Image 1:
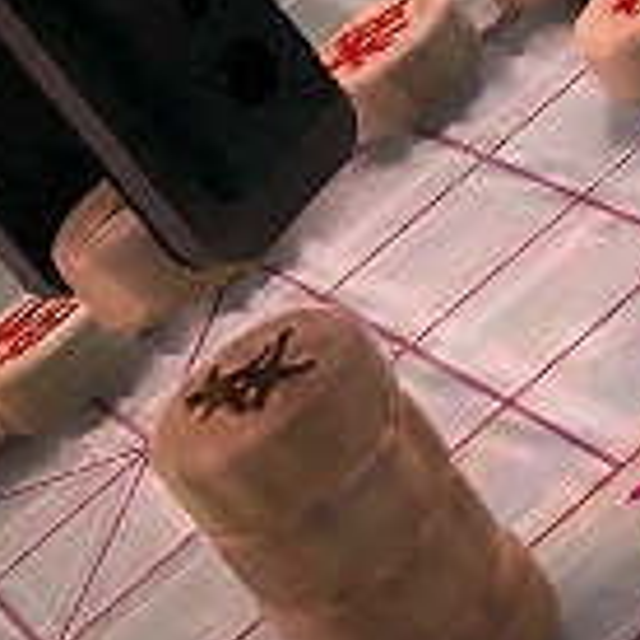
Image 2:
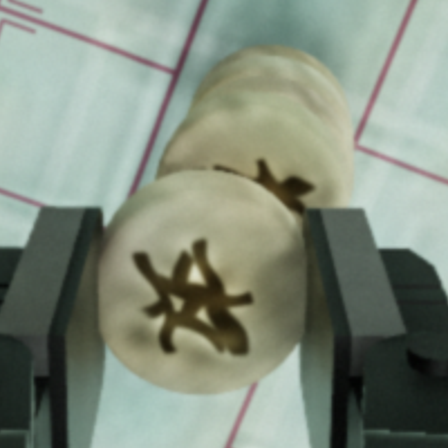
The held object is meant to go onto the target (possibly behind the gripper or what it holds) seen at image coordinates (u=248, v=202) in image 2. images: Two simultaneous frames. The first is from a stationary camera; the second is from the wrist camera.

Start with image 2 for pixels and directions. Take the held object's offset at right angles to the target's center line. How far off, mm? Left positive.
3.7 mm

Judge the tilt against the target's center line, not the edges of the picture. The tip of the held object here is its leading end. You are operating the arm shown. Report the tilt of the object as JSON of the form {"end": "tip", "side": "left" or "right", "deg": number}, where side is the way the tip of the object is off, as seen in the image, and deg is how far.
{"end": "tip", "side": "left", "deg": 5.5}

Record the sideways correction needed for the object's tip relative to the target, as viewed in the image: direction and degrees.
Right, 5.5°

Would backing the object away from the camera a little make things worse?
Yes

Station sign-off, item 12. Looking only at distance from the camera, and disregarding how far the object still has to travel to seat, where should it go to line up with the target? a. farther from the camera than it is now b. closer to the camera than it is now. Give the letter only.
b

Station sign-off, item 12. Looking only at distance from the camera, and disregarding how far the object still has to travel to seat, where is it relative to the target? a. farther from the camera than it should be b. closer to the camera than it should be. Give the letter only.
a
